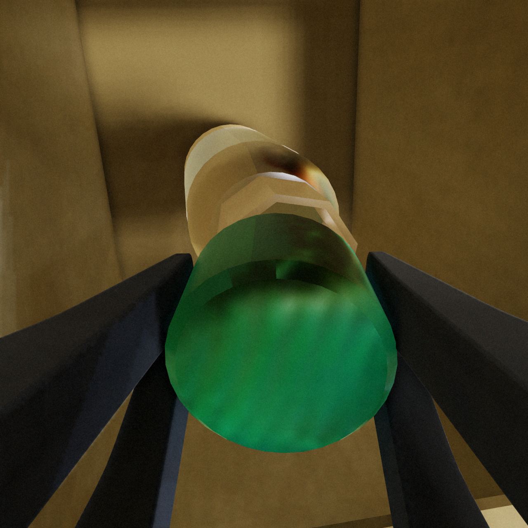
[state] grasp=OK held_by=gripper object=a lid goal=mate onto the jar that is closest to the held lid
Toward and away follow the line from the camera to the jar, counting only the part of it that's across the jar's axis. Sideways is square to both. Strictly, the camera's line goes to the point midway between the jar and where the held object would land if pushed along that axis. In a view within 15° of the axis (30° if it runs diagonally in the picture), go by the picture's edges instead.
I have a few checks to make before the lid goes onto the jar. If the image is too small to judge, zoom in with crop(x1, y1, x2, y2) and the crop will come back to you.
crop(110, 70, 410, 370)
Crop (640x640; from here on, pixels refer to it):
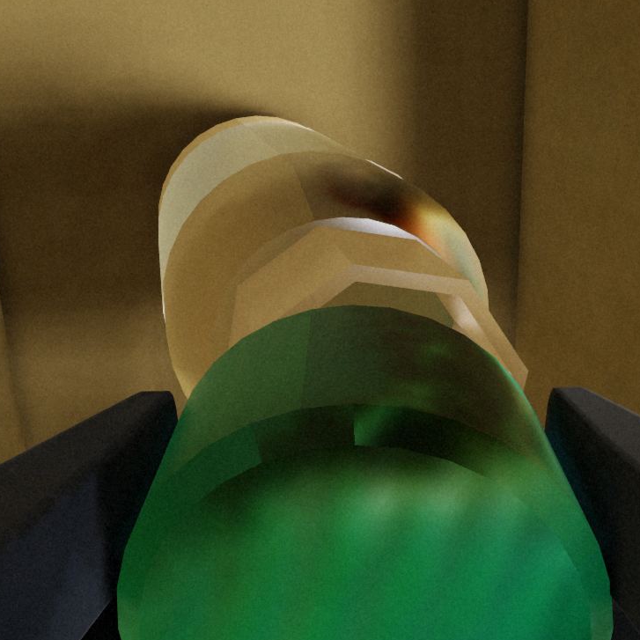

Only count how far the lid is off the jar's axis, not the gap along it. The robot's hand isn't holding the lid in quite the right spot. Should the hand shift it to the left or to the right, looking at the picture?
It should shift it to the right.

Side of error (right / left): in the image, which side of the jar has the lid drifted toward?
Left

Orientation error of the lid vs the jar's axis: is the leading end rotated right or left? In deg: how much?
Right, 10°

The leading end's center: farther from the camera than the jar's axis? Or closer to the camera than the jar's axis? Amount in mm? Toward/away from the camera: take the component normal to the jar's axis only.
Farther, 2.6 mm

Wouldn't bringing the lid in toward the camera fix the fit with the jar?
Yes

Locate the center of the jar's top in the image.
(384, 410)

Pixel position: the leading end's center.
(358, 483)

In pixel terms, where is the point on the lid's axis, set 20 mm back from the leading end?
(357, 619)

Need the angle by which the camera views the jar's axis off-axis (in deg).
25°

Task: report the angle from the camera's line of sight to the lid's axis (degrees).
26°

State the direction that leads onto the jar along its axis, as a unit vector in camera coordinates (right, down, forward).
[-0.16, -0.36, 0.92]

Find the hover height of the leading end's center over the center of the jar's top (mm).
5.3 mm

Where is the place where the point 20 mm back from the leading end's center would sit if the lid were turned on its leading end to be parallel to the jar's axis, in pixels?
(415, 614)

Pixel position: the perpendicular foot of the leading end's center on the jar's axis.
(397, 433)

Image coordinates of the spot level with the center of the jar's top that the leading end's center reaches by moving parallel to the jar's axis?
(348, 458)
